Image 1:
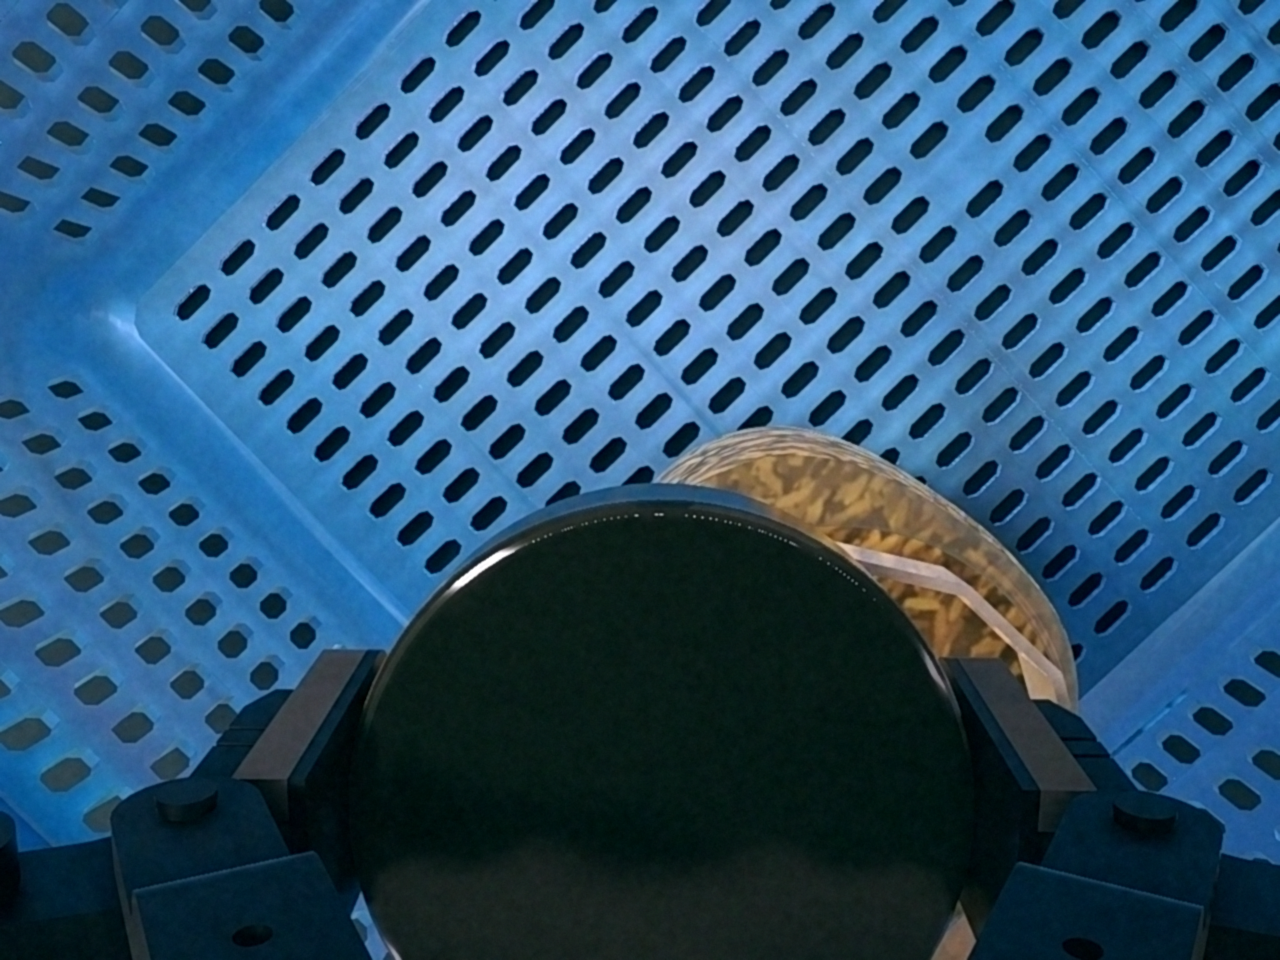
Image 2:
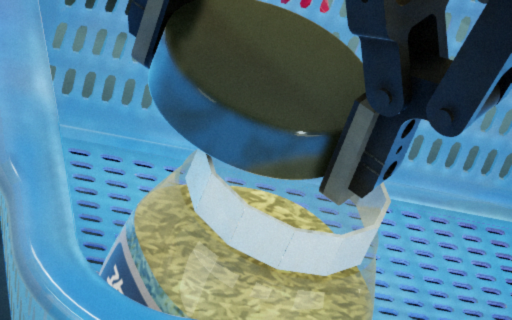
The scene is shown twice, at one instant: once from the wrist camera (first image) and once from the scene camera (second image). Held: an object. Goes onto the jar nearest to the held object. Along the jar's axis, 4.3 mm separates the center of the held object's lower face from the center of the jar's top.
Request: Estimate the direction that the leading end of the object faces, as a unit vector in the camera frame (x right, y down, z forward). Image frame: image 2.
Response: [-0.34, 0.76, 0.55]
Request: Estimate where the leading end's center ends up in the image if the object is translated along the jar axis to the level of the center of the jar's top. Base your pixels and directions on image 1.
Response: (659, 748)
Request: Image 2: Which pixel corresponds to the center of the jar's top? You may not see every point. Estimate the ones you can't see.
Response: (297, 170)
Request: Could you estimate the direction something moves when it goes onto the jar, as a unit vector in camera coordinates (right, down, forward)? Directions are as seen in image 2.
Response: [-0.35, 0.77, 0.54]
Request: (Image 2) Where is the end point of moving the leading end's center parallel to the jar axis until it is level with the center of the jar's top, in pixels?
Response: (247, 121)
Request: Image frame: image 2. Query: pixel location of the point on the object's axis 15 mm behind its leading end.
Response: (269, 68)
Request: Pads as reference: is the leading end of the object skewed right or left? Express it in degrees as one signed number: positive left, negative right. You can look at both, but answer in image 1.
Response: 0
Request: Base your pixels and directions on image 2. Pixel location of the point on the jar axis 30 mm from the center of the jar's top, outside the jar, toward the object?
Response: (335, 88)
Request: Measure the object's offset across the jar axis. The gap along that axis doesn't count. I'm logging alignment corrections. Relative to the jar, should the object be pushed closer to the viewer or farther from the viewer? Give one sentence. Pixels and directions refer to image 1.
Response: It should be pushed farther from the viewer.
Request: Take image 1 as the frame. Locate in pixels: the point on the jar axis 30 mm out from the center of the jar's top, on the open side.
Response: (896, 904)
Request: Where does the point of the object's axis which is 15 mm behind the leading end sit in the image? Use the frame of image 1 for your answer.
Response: (660, 805)
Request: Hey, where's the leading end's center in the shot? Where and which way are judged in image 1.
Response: (659, 759)
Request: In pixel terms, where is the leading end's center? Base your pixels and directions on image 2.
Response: (252, 109)
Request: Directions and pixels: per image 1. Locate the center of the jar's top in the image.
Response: (849, 799)
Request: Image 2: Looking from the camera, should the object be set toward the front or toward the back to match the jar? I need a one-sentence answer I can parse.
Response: It should be set toward the front.
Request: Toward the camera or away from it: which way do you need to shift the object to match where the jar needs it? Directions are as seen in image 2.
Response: Toward
